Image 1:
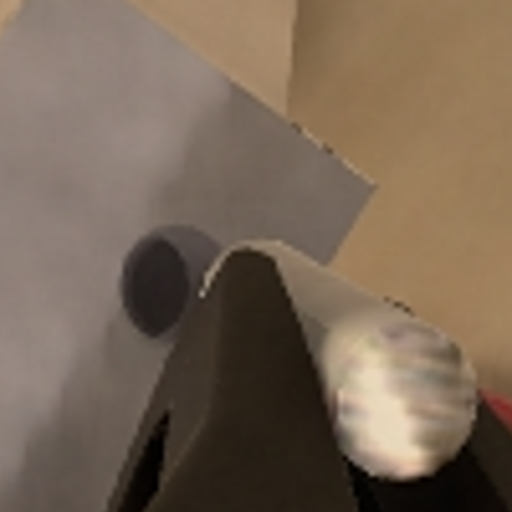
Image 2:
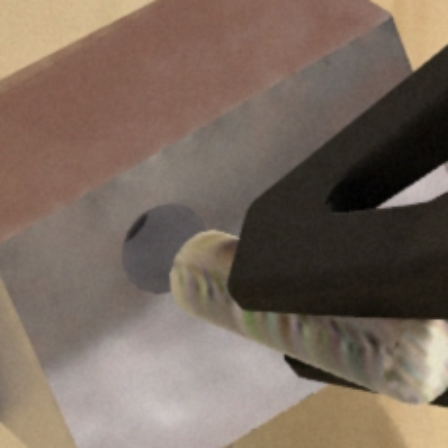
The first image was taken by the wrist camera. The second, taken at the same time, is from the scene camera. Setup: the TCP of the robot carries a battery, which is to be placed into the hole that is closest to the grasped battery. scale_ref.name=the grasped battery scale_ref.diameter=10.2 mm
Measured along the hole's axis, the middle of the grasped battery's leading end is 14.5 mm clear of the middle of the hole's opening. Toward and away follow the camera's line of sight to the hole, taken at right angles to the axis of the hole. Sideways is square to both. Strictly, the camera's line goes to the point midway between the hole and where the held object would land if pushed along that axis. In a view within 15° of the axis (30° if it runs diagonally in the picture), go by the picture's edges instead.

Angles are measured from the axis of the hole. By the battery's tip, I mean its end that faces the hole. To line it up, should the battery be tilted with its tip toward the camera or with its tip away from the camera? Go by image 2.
Tilt it 3° with its tip away from the camera.
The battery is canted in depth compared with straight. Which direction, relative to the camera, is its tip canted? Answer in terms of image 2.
Toward the camera
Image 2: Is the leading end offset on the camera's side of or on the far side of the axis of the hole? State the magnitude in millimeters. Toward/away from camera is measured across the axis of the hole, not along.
Camera's side, 3.5 mm
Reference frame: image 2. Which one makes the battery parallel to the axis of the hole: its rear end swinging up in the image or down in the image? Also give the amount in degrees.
Down, 9°
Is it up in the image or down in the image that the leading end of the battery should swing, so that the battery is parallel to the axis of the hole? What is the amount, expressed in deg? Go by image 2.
Up, 9°
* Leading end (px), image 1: (254, 294)
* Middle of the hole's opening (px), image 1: (177, 284)
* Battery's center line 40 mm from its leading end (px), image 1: (387, 389)
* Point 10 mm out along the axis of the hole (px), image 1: (205, 284)
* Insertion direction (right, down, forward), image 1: [-0.28, 0.22, 0.93]
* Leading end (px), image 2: (199, 271)
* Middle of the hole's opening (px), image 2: (165, 248)
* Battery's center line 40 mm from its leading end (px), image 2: (403, 351)
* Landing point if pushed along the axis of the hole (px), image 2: (148, 231)
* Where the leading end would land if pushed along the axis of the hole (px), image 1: (210, 294)
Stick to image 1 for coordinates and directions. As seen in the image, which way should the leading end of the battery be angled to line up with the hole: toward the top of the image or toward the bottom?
bottom
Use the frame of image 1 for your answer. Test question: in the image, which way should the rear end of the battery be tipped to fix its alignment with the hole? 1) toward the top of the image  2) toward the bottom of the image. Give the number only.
1
